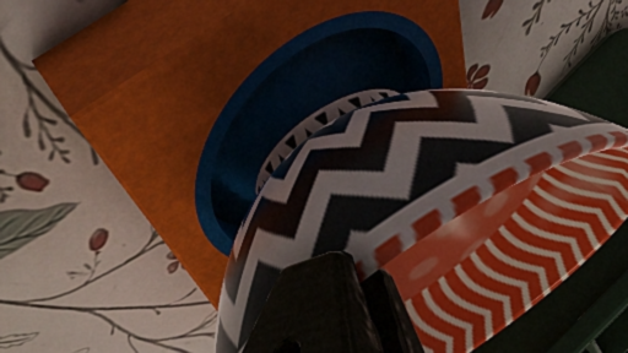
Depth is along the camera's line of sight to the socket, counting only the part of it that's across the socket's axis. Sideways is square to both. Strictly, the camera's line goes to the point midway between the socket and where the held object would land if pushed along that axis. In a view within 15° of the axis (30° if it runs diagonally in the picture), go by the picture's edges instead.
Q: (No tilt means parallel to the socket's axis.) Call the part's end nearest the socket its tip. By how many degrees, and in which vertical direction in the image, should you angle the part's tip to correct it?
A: 10° down
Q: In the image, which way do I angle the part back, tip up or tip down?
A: Tip down
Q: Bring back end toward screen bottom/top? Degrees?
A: Toward screen top, 10°
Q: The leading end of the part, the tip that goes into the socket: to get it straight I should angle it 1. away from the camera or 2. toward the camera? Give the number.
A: 1
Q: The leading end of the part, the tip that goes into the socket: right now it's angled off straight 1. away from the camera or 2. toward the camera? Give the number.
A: 2
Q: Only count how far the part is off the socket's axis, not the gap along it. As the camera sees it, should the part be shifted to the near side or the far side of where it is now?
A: the far side
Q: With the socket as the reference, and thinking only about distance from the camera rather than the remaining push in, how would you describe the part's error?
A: Closer to the camera than the target
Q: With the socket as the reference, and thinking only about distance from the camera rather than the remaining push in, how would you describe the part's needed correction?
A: Further from the camera
